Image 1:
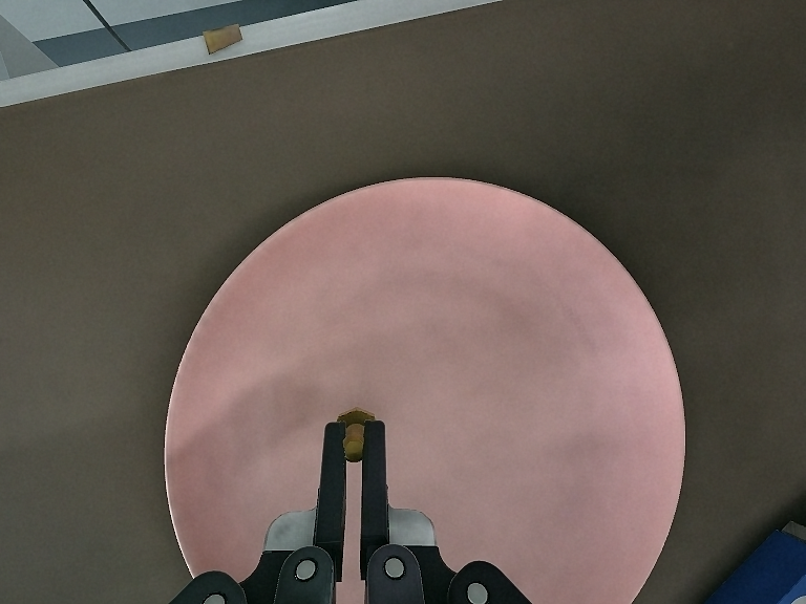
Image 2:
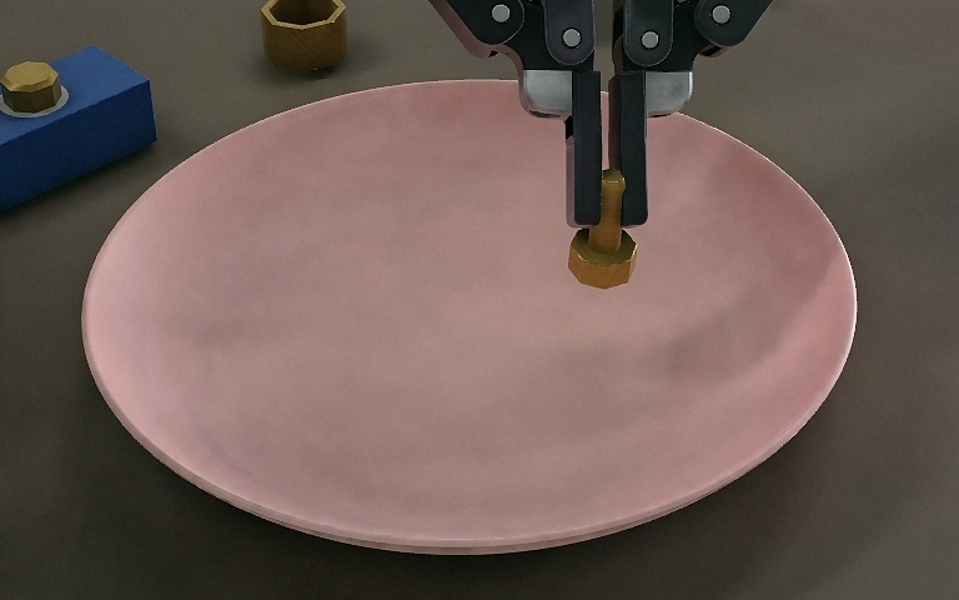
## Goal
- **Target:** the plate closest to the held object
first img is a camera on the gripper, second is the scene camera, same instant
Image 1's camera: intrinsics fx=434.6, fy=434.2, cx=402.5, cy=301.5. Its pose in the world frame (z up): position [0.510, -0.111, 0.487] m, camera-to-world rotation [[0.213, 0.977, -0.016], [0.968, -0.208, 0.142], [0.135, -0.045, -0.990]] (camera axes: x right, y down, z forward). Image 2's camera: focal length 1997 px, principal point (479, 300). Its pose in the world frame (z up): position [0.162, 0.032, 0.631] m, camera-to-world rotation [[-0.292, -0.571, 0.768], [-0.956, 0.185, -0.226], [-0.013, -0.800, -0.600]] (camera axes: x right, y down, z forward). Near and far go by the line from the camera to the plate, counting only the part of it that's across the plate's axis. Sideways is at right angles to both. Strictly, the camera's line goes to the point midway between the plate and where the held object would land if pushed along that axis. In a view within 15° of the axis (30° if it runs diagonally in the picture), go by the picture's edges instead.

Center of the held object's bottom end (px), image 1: (356, 431)
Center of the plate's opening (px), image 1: (449, 438)
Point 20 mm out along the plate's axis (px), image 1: (463, 454)
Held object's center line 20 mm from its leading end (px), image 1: (355, 442)
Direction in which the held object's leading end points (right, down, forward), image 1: [-0.08, 0.12, 0.99]
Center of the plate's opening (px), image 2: (465, 278)
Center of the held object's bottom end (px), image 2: (600, 271)
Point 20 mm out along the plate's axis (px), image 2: (464, 213)
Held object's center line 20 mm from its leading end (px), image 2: (607, 210)
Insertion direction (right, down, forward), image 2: [0.01, 0.80, 0.60]
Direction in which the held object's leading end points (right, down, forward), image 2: [-0.05, 0.76, 0.65]
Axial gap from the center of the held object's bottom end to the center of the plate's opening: 0.003 m
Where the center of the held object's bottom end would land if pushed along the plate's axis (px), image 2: (600, 280)
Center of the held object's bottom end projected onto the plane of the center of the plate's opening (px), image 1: (356, 429)

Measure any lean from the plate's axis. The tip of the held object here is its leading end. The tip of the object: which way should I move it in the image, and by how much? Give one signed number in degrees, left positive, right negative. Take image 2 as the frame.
-3°

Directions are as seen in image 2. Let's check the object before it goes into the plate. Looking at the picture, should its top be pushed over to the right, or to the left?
Left

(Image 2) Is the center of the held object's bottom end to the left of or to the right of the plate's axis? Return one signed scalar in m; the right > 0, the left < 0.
0.035

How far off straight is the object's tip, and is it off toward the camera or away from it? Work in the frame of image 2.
4°, away from the camera

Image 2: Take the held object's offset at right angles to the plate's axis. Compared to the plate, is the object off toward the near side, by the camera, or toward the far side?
Toward the near side, 1 mm.

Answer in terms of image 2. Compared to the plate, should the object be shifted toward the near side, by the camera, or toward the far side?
Toward the far side, 1 mm.

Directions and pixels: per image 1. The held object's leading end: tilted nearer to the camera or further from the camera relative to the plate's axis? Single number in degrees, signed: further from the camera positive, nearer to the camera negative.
5

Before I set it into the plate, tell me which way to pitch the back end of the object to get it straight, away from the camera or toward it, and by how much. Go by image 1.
Away from the camera by 5°
